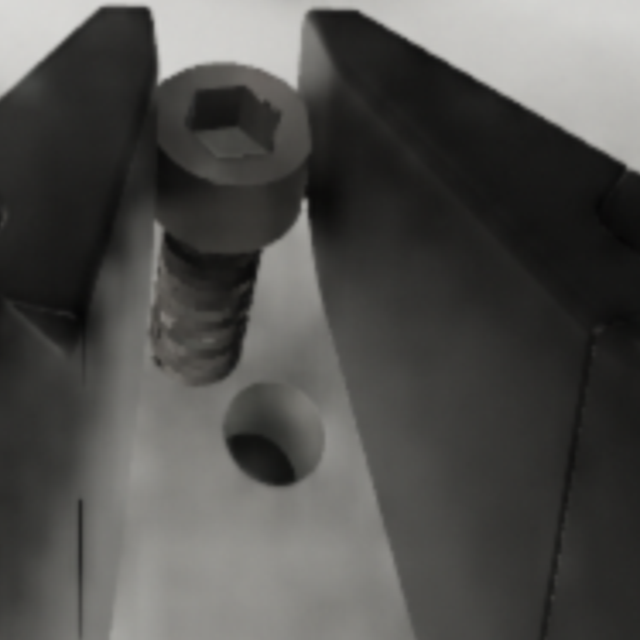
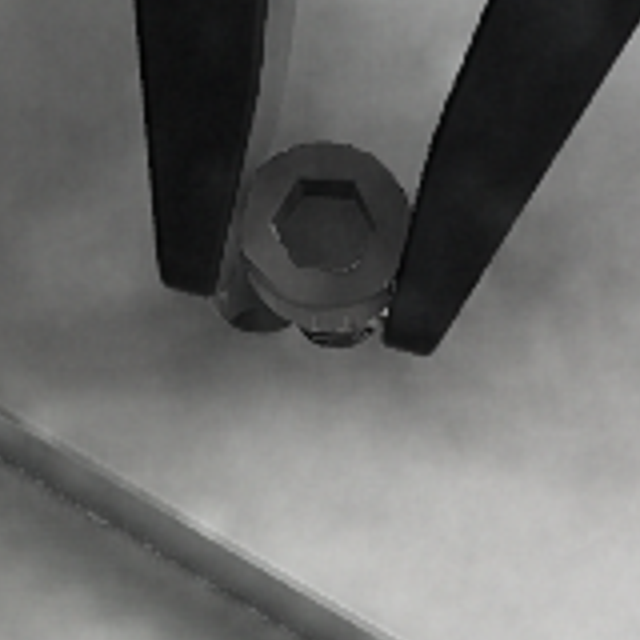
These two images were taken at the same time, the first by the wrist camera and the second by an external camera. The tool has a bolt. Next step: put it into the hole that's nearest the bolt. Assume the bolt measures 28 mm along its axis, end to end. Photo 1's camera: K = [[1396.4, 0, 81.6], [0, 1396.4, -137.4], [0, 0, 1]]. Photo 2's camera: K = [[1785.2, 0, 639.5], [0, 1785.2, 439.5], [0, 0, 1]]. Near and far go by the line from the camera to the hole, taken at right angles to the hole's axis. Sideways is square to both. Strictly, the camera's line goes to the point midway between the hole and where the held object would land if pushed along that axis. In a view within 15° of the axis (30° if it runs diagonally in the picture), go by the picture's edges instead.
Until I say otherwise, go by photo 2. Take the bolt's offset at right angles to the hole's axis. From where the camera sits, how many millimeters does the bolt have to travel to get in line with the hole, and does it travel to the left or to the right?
6.9 mm, to the left
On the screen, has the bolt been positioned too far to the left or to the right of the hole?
It has been positioned too far to the right.
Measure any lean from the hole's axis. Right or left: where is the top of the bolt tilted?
left
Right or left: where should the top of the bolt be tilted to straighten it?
right
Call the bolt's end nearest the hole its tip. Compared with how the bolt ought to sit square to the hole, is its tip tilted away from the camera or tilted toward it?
Away from the camera
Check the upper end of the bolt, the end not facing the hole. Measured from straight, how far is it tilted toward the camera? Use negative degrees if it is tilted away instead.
12.7°
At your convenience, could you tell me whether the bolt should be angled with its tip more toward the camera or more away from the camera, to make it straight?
Toward
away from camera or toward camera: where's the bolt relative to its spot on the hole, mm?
toward camera, 6.2 mm
